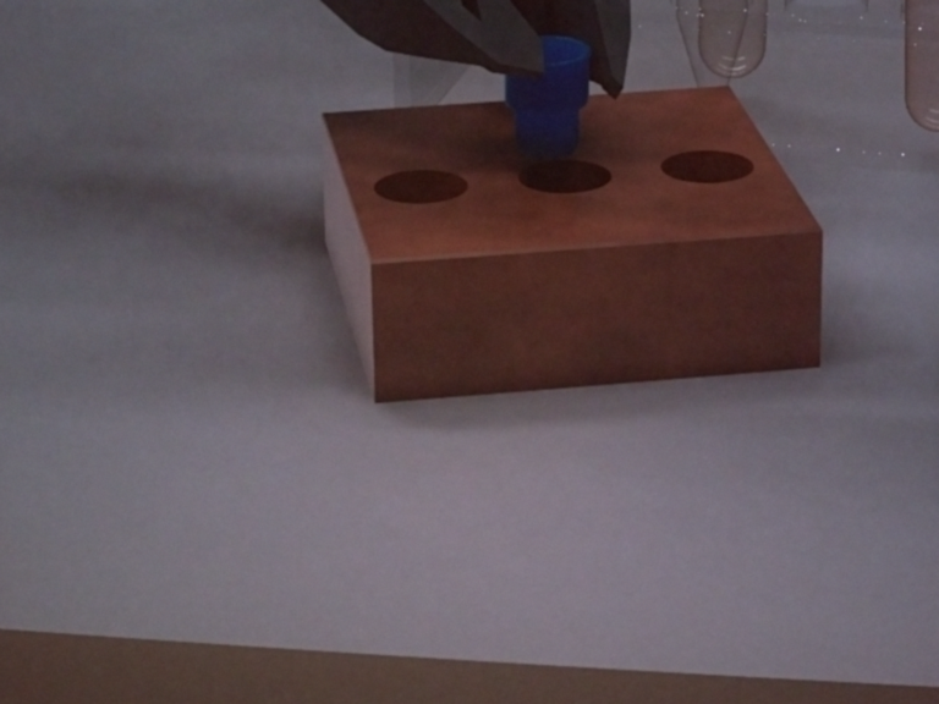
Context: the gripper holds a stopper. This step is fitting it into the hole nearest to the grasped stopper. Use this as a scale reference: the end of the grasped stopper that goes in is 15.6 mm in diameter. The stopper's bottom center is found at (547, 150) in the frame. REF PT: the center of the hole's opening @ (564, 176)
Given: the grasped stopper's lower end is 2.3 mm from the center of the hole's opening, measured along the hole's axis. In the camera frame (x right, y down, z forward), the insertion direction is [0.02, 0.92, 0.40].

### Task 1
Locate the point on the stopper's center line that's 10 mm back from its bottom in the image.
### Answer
(546, 99)
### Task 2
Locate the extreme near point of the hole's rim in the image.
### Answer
(565, 193)
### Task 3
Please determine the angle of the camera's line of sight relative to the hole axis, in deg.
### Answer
69
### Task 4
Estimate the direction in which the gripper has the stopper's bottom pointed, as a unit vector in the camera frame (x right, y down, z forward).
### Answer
[0.02, 0.91, 0.41]
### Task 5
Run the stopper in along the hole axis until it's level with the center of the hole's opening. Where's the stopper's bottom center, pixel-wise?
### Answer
(547, 161)
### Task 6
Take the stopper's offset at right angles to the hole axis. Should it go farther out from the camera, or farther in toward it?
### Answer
Farther in toward the camera, 7.7 mm.
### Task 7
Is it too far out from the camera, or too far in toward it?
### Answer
Too far out from the camera, 7.7 mm.
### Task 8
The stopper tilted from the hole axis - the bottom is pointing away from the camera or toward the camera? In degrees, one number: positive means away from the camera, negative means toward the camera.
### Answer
1
